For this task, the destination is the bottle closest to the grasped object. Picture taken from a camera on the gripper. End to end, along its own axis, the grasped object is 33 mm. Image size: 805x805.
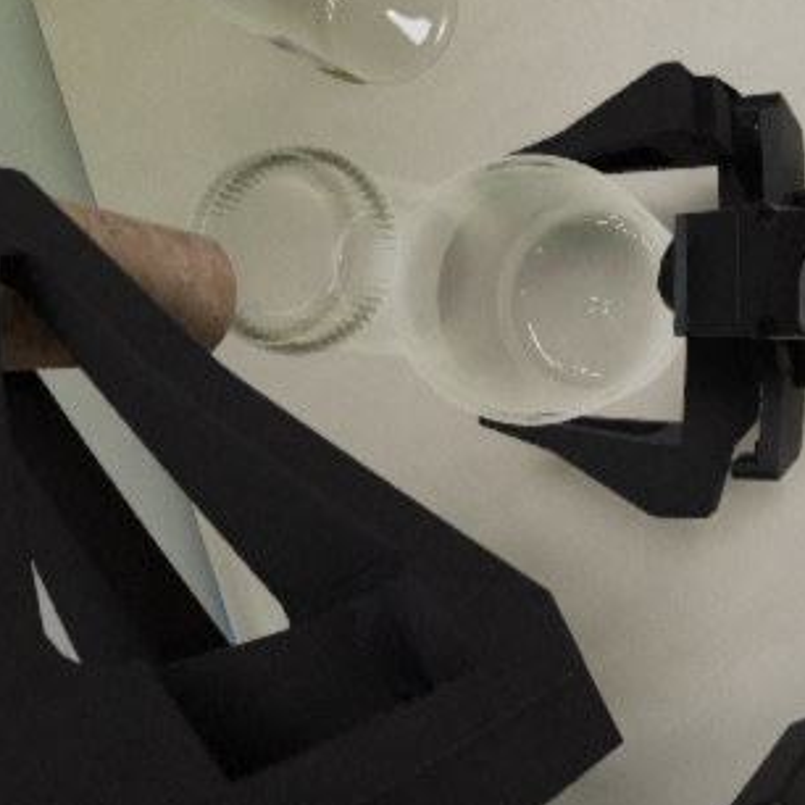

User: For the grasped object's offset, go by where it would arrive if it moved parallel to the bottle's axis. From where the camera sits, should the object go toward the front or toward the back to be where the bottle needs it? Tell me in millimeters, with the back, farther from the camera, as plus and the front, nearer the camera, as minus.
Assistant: -1 mm
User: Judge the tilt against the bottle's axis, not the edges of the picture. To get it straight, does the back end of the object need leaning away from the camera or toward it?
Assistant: Toward the camera
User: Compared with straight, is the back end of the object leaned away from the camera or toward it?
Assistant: Away from the camera
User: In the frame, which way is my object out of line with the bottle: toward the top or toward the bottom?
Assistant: bottom
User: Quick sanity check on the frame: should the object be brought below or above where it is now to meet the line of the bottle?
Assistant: Above
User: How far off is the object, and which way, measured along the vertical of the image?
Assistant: 8 mm toward the bottom
